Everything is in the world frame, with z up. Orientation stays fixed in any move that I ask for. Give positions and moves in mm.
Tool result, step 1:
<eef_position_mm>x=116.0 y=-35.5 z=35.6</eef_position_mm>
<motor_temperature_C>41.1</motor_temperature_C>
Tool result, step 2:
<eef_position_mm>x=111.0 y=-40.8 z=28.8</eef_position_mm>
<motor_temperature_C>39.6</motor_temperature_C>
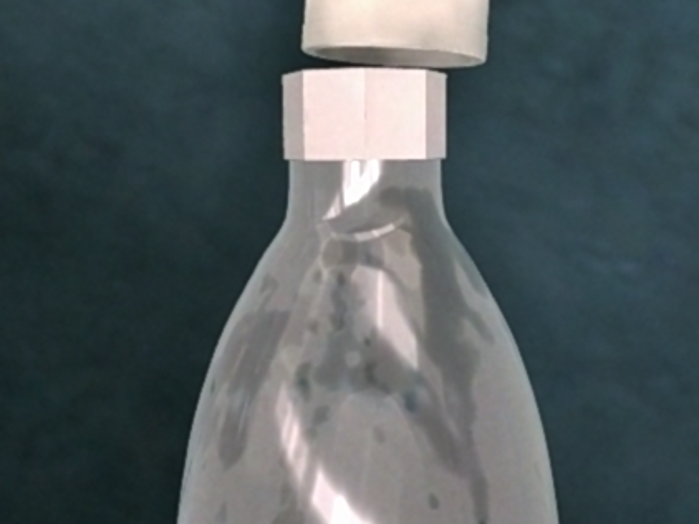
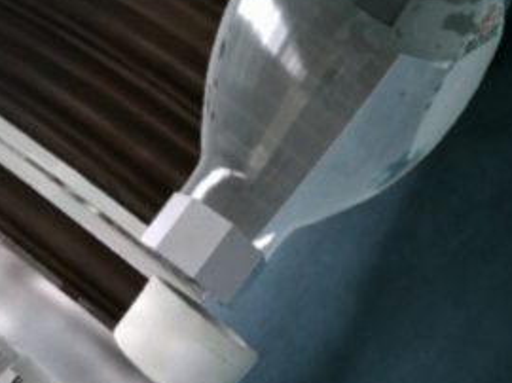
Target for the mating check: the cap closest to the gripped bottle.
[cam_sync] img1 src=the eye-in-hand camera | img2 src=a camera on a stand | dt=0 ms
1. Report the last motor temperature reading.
39.6 C

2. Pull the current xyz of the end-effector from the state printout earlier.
x=111.0 y=-40.8 z=28.8
